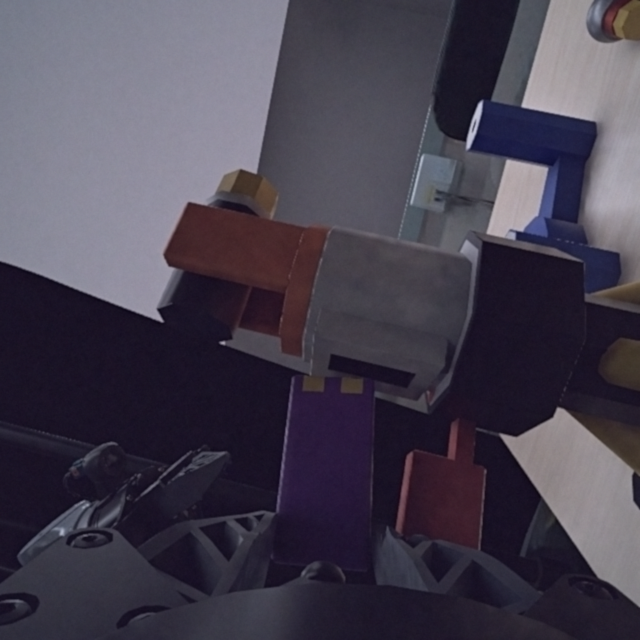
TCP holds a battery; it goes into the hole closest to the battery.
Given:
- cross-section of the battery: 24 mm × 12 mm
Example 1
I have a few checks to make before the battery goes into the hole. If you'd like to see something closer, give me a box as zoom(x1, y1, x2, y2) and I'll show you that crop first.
zoom(180, 290, 490, 600)
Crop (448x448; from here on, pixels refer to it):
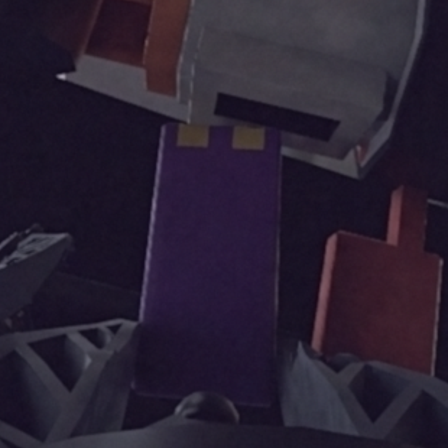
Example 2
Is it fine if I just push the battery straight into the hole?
Not yet. Swing the battery's rear end 9° left, pivoting on its leading end. Roll it 8° clockwise, as seen from its rear end. Move the battery 10 mm right and 2 mm towards the camera. Then push it straight in.
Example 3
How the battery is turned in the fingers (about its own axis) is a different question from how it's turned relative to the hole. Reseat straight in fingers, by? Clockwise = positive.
+8°
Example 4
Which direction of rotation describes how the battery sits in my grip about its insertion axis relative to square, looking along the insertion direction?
Counterclockwise
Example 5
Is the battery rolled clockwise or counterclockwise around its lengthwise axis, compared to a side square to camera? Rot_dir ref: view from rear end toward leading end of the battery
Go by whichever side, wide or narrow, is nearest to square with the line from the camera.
counterclockwise
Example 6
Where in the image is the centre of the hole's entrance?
[274, 117]
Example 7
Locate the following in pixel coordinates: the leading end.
[223, 134]
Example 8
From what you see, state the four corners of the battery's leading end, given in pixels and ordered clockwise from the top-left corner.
[162, 120], [282, 126], [281, 147], [169, 141]
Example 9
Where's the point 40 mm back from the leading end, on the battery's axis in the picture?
[208, 344]
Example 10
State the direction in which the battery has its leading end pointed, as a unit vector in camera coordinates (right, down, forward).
[0.08, -0.88, 0.47]
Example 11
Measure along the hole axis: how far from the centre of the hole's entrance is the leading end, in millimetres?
5 mm
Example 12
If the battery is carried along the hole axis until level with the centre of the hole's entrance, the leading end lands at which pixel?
[228, 111]
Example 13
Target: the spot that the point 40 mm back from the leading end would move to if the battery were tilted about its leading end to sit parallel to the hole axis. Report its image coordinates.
[175, 338]
